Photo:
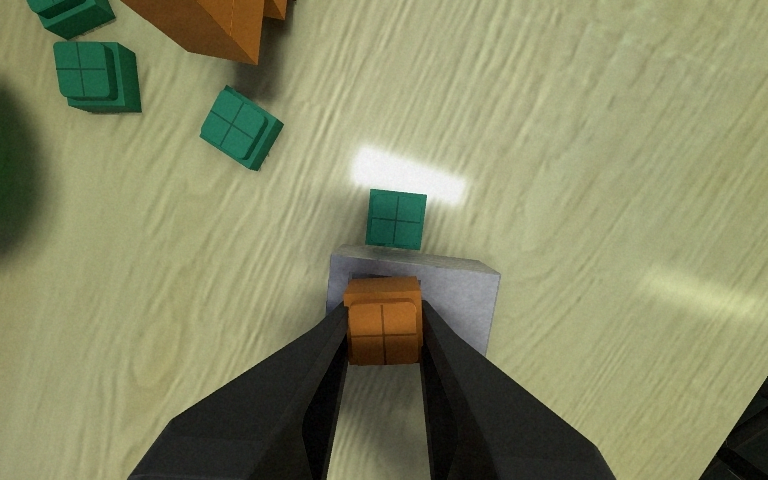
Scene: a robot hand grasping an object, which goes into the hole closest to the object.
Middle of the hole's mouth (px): (380, 310)

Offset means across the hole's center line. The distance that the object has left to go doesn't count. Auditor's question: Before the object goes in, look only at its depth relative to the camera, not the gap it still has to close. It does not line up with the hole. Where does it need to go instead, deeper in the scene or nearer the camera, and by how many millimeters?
Deeper in the scene, 2 mm

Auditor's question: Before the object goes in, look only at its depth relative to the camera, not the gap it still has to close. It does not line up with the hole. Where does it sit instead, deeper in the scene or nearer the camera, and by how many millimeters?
Nearer the camera, 2 mm

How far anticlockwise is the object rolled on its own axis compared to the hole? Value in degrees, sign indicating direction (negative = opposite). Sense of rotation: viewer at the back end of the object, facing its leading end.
+10.2
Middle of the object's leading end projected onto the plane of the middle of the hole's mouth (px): (385, 307)

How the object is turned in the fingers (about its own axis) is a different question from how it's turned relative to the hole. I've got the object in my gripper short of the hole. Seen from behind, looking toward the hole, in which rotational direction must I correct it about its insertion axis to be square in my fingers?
Clockwise
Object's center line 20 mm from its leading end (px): (384, 330)
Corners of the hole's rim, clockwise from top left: (349, 271), (421, 280), (411, 347), (342, 339)
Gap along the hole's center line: 2 mm
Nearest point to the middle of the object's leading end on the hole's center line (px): (380, 311)
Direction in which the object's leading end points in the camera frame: [0.03, -0.16, 0.99]
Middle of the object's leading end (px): (385, 308)

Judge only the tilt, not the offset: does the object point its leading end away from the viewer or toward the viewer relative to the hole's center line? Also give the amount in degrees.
Toward, 1.6°
